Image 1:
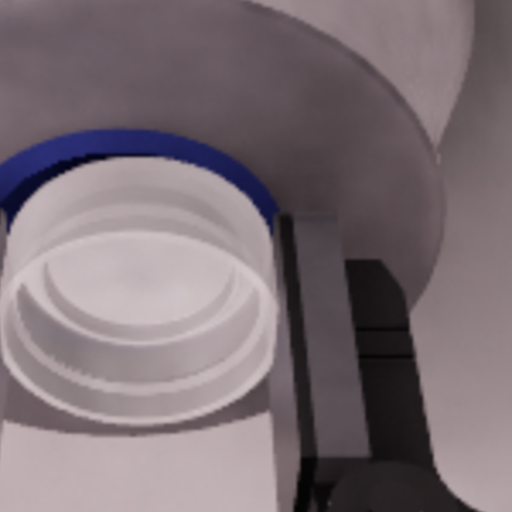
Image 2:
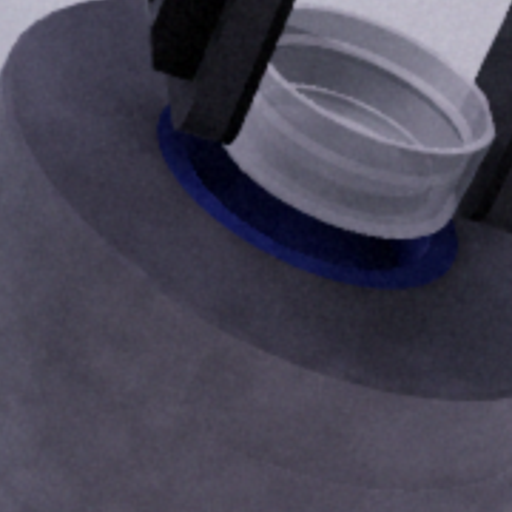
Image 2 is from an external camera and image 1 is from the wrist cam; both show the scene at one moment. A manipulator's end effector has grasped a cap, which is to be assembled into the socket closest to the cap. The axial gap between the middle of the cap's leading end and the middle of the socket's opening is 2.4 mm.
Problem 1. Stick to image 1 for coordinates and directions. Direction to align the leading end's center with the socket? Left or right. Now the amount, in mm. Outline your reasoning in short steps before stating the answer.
Leading end at (139, 253), socket at (121, 250)
Gap along the axis ≈ 2.4 mm
Pushed straight in, it lands at (139, 239)
Its miss has a component of 18.3 px right
Scale that way ≈ 8.34 px/mm
Offset = 18.3 / 8.34 = 2.2 mm
So: 2.2 mm left

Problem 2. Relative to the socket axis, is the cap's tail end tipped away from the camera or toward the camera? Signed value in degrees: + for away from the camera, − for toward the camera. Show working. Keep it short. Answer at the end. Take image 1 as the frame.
If it were straight, the cap would be seen about 47° from end-on
It's seen about 45° from end-on
Its tail end leans 47 - 45 = 2° toward the camera, so its leading end points away from the camera
So: -2
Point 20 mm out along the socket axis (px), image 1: (121, 382)
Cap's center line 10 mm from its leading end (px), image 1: (138, 315)
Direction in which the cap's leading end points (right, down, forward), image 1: [0.01, -0.65, 0.76]
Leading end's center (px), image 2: (332, 166)
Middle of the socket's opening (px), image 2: (308, 185)
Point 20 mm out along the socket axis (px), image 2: (376, 52)
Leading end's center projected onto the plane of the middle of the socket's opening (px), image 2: (324, 181)

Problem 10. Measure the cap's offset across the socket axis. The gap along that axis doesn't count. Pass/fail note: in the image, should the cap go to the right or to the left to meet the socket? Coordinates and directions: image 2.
To the left

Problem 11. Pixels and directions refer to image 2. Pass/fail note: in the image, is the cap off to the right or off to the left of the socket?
Off to the right
